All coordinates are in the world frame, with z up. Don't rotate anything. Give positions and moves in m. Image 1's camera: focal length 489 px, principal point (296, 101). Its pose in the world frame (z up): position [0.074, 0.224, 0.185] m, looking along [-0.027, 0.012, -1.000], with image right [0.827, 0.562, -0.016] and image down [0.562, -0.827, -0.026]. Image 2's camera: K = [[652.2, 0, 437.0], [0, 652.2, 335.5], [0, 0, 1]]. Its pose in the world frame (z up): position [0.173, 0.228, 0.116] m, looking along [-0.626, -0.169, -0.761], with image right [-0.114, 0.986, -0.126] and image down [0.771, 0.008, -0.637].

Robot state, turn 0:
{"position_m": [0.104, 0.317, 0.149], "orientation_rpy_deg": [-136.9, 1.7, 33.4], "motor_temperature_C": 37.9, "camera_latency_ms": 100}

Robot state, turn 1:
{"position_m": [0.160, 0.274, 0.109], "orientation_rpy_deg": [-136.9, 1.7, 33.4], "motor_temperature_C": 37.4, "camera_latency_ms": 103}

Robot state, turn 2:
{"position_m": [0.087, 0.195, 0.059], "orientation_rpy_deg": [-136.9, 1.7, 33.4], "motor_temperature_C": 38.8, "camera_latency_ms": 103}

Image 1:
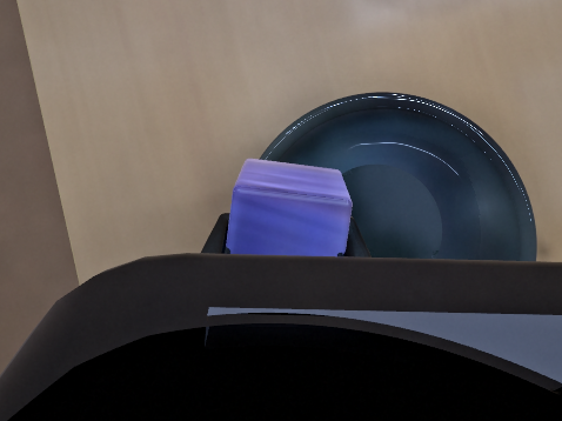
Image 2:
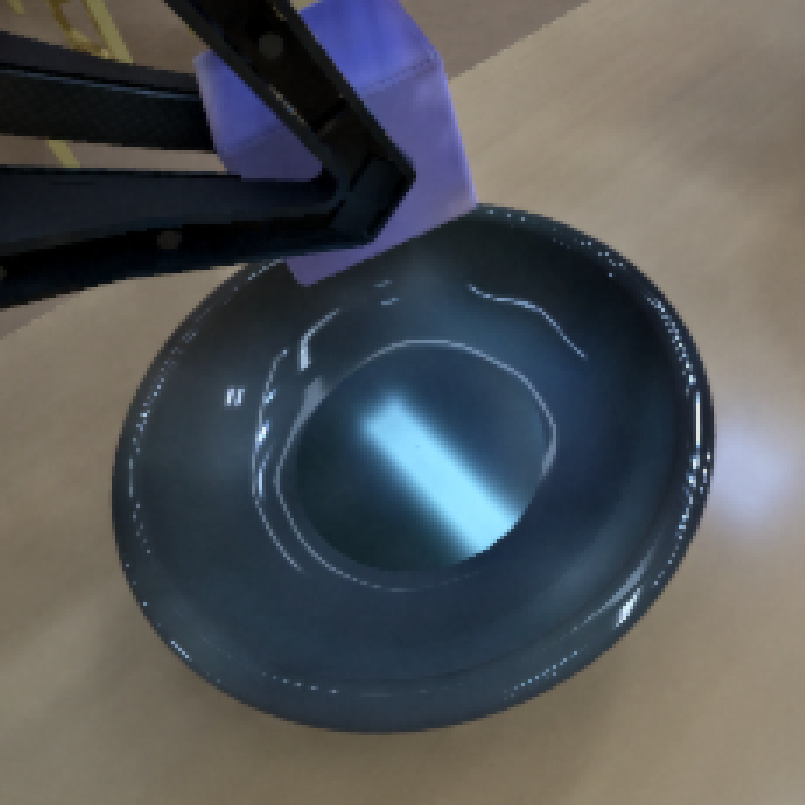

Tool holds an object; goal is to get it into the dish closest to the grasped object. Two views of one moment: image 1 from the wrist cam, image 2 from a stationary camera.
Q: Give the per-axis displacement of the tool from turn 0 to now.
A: [-0.017, -0.122, -0.090]
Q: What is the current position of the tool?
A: [0.087, 0.195, 0.059]
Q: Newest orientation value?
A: [-136.9, 1.7, 33.4]
